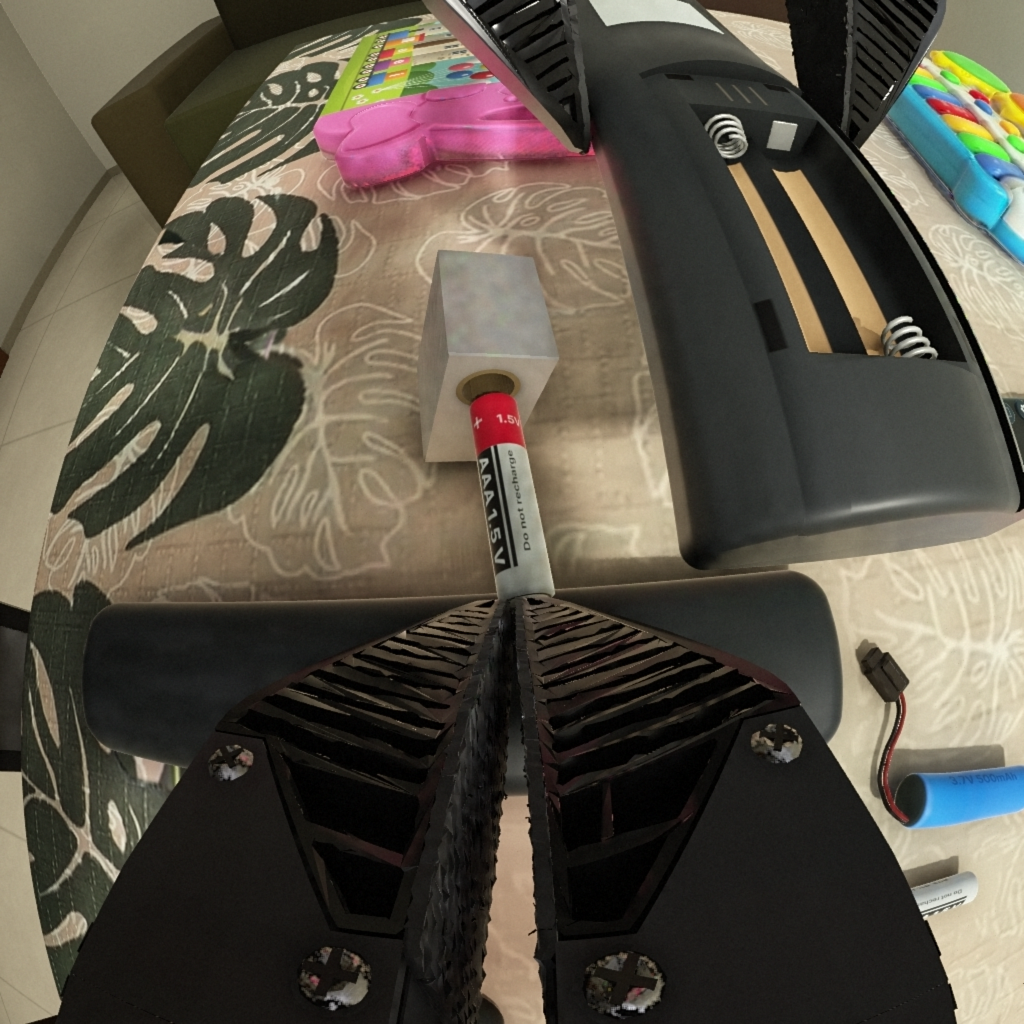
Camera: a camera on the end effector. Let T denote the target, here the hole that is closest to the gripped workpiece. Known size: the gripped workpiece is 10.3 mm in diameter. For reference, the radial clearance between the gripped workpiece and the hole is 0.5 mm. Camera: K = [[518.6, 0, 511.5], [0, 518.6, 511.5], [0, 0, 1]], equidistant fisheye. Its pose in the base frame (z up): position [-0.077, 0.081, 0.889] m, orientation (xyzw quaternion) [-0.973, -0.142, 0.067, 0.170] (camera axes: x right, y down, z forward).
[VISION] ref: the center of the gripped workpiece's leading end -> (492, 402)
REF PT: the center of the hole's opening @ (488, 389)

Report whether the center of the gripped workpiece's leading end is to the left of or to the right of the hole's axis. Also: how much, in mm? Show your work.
Leading end at (492, 402), hole at (488, 389)
Gap along the axis ≈ 1.8 mm
Pushed straight in, it lands at (491, 395)
Its miss has a component of 1.9 px to the right
Scale that way ≈ 4.64 px/mm
Offset = 1.9 / 4.64 = 0.4 mm
Final answer: 0.4 mm right
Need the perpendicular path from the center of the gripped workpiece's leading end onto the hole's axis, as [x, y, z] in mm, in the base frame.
[-0.3, -0.1, 2.5]
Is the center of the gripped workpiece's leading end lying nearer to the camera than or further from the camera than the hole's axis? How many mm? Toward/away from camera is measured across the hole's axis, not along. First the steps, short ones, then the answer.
Leading end at (492, 402), hole at (488, 389)
Gap along the axis ≈ 1.8 mm
Pushed straight in, it lands at (491, 395)
Its miss has a component of 6.4 px further from the camera
Scale that way ≈ 2.59 px/mm
Offset = 6.4 / 2.59 = 2.5 mm
Final answer: 2.5 mm further
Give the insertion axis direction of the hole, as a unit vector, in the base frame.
[-0.44, 0.90, 0.00]
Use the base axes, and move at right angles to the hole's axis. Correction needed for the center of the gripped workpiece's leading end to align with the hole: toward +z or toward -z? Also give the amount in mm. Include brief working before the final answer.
Move to the right ≈ -0.4 mm, along [0.90, 0.44, -0.03]
Move further from the camera ≈ -2.5 mm, along [-0.03, -0.01, -1.00]
z: -0.4 × -0.03 + -2.5 × -1.0 = 2.5 mm
Final answer: 2.5 mm +z
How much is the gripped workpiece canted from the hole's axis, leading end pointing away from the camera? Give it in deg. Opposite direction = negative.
4
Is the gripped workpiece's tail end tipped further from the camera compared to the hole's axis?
No
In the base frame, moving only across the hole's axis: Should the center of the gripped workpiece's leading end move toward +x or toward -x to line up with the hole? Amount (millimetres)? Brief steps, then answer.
Move to the right ≈ -0.4 mm, along [0.90, 0.44, -0.03]
Move further from the camera ≈ -2.5 mm, along [-0.03, -0.01, -1.00]
x: -0.4 × 0.9 + -2.5 × -0.03 = -0.3 mm
Final answer: 0.3 mm -x
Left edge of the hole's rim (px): (462, 393)
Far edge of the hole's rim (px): (490, 403)
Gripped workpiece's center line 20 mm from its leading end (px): (506, 482)
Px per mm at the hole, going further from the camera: 2.6
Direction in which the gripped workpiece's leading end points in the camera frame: [-0.16, -0.90, 0.41]
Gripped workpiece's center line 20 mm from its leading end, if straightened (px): (505, 485)
